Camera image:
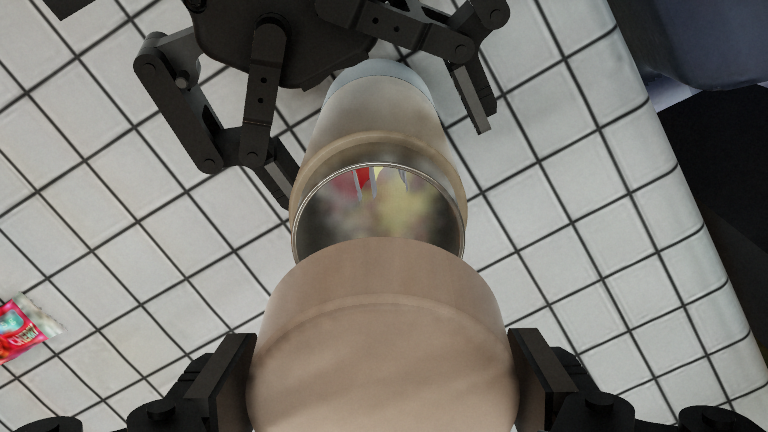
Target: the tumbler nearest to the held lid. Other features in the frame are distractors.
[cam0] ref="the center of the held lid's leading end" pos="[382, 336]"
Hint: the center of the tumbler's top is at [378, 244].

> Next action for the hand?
Tilt the held lid's tail end 6° nearer to the camera, pivoting on its leading end. Move the held lid 1.2 mm to the left and 7.5 mm nearer to the camera. Then slide it straight on.
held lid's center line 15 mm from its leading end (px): [382, 377]
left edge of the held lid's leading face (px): [263, 336]
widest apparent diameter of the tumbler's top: 175 px
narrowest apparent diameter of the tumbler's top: 156 px
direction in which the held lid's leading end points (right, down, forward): [0.00, -0.50, 0.87]
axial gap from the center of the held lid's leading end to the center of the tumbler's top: 40.0 mm
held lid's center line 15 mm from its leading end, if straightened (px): [382, 373]
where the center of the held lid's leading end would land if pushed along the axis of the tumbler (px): [382, 264]
